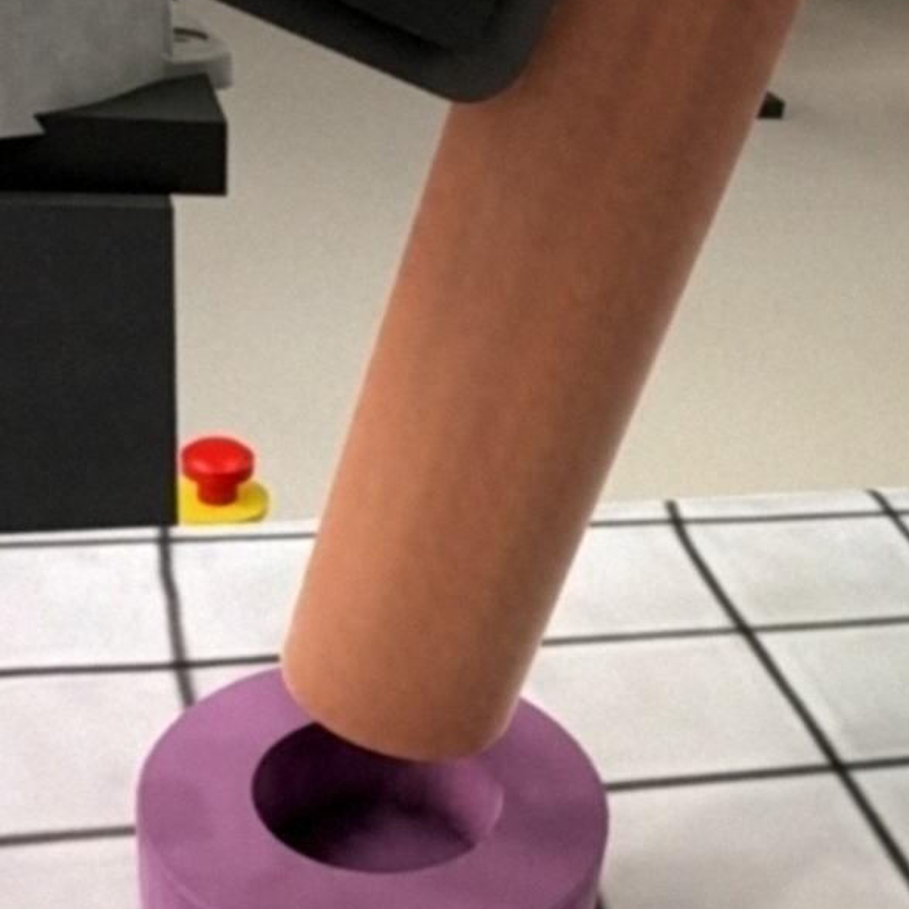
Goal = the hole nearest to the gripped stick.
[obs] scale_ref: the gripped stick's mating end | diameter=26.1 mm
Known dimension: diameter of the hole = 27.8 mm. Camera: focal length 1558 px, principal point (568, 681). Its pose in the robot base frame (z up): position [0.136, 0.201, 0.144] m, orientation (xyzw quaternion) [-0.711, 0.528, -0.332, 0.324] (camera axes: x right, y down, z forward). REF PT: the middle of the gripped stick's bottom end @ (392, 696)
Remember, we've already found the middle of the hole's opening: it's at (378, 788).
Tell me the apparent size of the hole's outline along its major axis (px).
251 px

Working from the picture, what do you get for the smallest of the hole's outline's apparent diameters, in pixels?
159 px

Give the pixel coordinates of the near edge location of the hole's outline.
(371, 873)

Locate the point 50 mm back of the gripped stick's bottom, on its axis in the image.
(542, 270)

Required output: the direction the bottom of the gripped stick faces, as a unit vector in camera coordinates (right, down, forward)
[-0.34, 0.81, 0.47]

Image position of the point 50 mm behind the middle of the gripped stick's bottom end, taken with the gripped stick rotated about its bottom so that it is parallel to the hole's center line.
(427, 257)

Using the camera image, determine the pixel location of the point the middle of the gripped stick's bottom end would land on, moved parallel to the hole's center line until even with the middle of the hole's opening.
(386, 764)

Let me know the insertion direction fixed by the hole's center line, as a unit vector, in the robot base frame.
[0.00, 0.00, -1.00]

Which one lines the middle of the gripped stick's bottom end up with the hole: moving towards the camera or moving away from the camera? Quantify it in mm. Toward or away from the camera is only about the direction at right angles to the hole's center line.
towards, 4 mm

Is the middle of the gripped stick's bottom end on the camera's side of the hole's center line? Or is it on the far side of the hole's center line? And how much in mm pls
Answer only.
far side, 4 mm

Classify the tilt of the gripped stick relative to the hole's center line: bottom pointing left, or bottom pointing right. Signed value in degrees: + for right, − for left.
-13

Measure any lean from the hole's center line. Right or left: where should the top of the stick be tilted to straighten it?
left

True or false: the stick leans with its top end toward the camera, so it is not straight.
False

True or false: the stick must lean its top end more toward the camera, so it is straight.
True

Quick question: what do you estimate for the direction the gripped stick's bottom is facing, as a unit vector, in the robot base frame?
[-0.13, 0.19, -0.97]

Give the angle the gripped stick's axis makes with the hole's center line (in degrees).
13 deg
